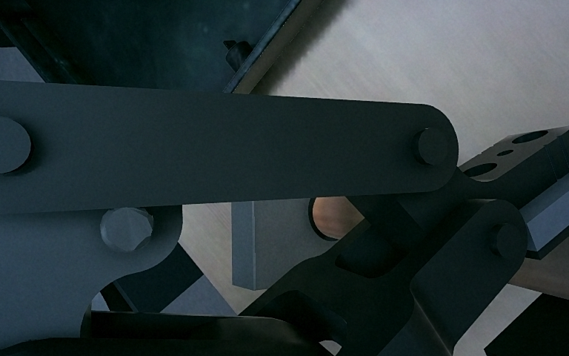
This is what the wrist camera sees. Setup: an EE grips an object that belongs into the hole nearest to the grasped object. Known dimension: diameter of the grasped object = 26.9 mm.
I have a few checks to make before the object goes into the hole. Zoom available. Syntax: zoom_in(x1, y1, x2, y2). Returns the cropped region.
zoom_in(260, 150, 370, 260)
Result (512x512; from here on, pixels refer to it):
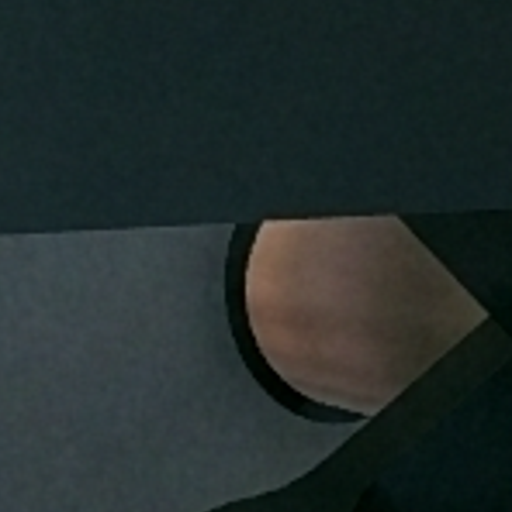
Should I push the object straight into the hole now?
No. Swing the object's rear end 6° toward the top of the picture and 12° away from the viewer, pivoting on its leading end. Move the object 1.6 mm away from the viewer. Then slide it straight in.
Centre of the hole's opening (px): (333, 290)
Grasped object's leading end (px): (348, 286)
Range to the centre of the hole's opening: 19.9 cm
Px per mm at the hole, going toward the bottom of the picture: 8.7
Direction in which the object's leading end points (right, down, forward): [-0.33, 0.03, 0.94]
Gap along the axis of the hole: 4.7 mm
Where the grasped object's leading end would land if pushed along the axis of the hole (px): (322, 288)
